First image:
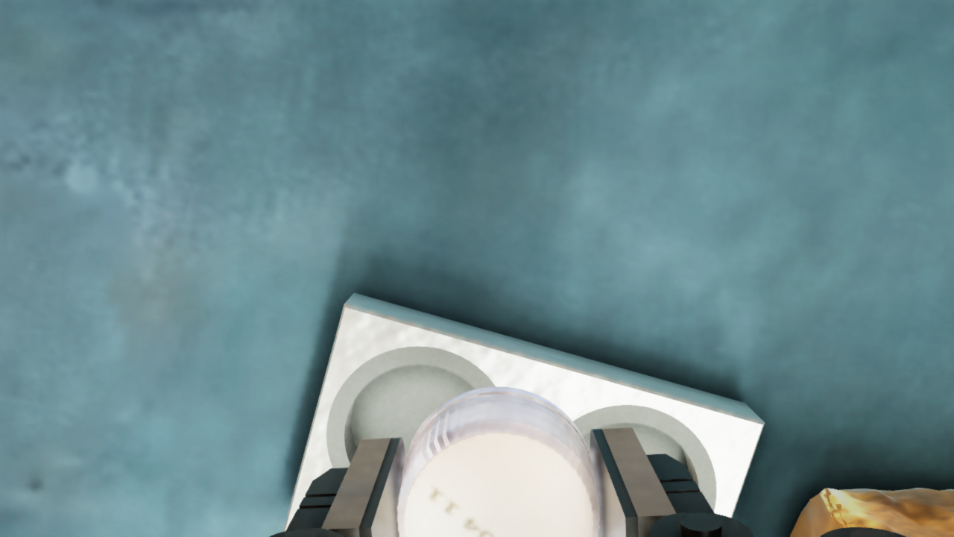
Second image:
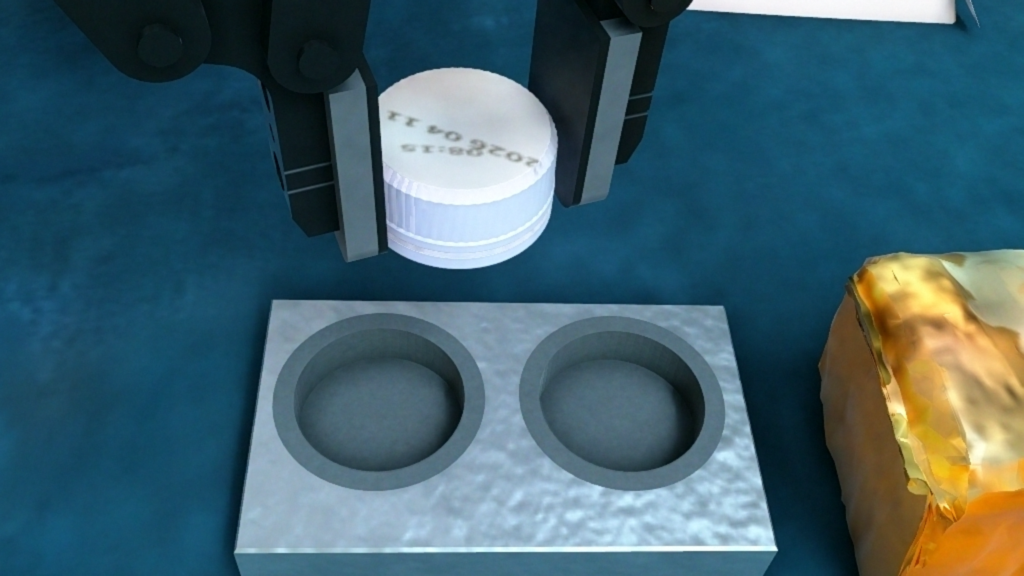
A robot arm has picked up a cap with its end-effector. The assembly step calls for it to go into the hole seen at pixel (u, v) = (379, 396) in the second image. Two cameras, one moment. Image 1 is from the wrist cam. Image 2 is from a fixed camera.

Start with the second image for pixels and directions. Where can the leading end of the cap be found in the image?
[457, 198]
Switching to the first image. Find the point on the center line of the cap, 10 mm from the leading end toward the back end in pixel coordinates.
[498, 500]
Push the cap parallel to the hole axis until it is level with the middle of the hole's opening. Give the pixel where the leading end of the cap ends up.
[494, 404]
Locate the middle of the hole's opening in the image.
[418, 437]
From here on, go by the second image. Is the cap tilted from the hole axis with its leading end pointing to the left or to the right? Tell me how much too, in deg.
0 degrees
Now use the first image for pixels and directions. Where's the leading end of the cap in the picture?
[498, 477]
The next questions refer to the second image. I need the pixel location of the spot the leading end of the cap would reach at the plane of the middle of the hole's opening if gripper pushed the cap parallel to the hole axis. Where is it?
[452, 347]
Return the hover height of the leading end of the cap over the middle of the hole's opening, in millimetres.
43.6 mm
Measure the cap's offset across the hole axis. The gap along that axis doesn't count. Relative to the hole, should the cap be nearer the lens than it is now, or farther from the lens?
Nearer
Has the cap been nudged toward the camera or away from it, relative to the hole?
Away from it
